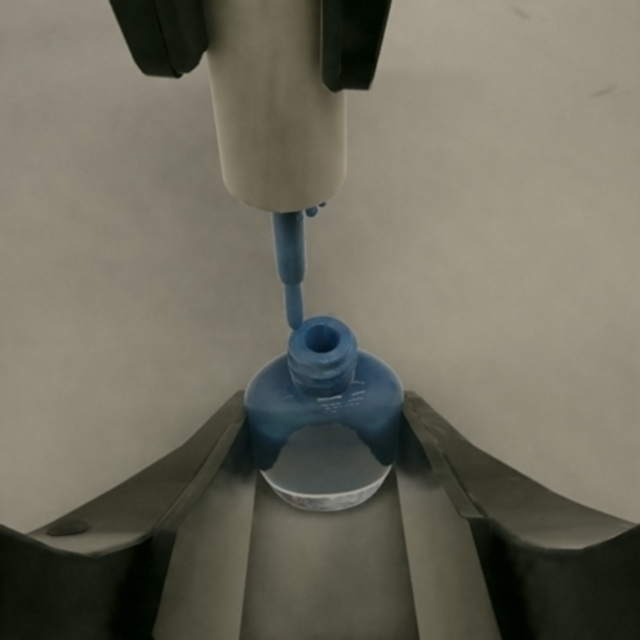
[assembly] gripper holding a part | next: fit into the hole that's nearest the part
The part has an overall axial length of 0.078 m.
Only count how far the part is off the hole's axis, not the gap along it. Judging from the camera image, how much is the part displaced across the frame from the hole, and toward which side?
4.6 mm toward the left

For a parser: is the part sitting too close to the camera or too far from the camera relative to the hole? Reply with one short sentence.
It is too far from the camera.
